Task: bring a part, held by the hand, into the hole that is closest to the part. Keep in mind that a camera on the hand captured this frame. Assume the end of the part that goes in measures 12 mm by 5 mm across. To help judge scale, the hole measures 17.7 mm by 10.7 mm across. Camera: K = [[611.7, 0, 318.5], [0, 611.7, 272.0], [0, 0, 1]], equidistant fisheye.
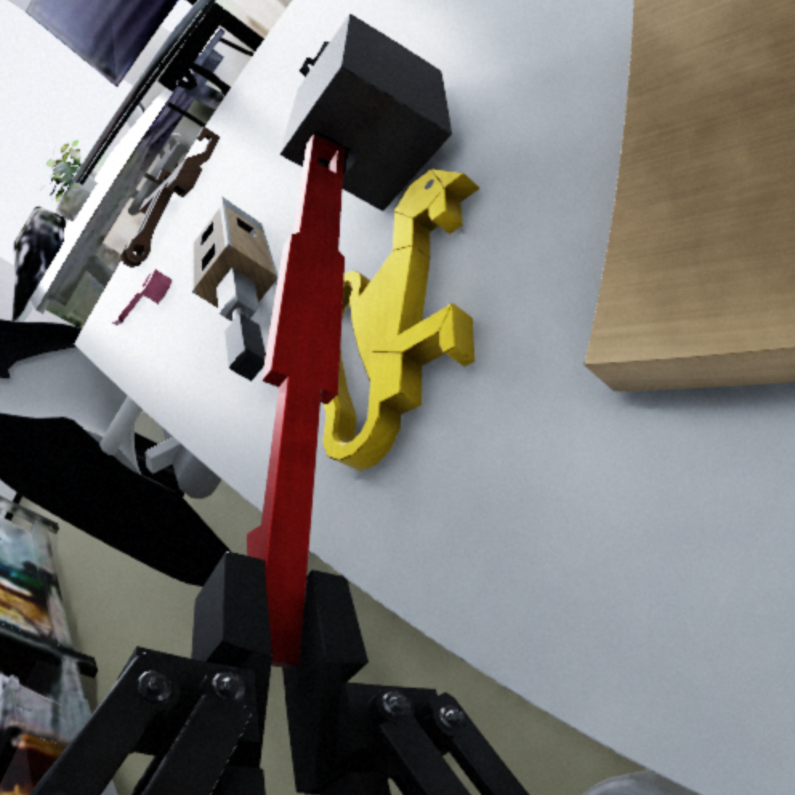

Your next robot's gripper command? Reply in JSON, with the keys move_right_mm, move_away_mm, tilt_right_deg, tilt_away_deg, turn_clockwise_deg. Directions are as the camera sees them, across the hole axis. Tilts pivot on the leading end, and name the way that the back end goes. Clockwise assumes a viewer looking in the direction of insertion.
{"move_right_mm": 2.1, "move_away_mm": 5.7, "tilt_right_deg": -2, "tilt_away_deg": 2, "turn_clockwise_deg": 3}
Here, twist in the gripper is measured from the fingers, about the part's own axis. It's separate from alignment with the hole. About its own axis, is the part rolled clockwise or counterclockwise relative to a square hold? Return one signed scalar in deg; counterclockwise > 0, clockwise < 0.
+2
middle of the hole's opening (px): (330, 153)
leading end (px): (326, 141)
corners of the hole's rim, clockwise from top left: (316, 130), (360, 154), (344, 175), (301, 151)
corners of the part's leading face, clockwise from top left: (315, 131), (341, 144), (337, 151), (311, 138)
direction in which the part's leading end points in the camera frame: [0.06, -0.67, 0.74]
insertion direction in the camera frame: [0.10, -0.69, 0.72]
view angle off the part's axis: 30 degrees
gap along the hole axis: 2.0 mm
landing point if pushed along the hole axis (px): (326, 138)
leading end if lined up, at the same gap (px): (330, 156)
